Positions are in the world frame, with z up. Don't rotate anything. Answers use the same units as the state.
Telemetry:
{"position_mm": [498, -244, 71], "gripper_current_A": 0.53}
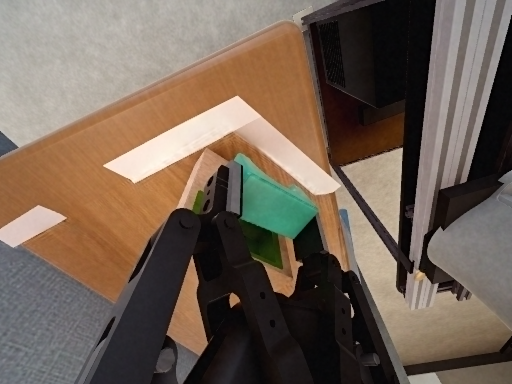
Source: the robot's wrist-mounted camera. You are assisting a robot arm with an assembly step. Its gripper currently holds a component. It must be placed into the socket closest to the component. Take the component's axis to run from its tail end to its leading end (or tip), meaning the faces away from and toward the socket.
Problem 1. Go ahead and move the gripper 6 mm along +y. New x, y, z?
[498, -238, 71]
